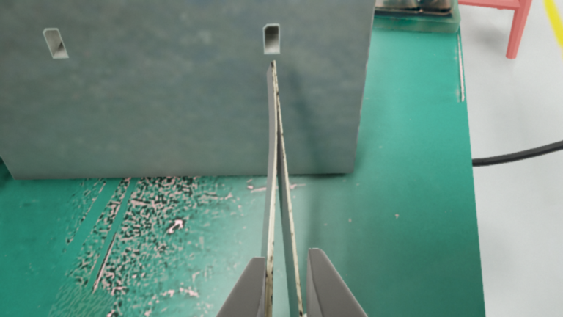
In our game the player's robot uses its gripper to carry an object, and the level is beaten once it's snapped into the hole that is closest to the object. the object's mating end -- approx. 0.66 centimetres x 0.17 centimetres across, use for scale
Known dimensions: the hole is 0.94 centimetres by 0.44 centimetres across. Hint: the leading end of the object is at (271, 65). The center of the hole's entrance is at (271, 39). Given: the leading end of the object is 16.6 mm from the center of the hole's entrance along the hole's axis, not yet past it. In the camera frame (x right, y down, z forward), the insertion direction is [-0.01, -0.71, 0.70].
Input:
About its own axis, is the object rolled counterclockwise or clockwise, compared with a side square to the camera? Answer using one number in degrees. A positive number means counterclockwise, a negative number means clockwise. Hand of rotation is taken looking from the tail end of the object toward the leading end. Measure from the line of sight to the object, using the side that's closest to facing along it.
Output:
-14
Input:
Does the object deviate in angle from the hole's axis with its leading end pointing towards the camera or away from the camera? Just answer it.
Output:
Towards
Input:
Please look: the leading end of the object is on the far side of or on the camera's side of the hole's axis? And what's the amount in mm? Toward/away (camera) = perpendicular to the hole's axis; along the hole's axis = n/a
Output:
1.6 mm to the camera's side
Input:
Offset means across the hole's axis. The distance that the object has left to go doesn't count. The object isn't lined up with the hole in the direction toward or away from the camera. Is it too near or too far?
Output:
Too near
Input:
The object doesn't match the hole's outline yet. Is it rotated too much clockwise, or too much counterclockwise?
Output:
It's rotated too much clockwise.
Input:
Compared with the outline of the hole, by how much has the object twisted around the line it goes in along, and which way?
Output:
Clockwise, 15°.
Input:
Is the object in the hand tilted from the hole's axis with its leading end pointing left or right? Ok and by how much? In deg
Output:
2 degrees left
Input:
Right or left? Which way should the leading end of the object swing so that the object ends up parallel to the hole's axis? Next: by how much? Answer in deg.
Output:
2 degrees right
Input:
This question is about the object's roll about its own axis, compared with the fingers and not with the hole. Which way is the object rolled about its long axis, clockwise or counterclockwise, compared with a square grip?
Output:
Clockwise
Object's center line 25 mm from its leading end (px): (273, 145)
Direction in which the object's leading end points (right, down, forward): [-0.04, -0.92, 0.40]
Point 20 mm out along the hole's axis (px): (271, 77)
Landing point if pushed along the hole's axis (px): (271, 34)
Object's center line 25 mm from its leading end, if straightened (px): (271, 124)
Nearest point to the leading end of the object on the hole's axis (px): (271, 70)
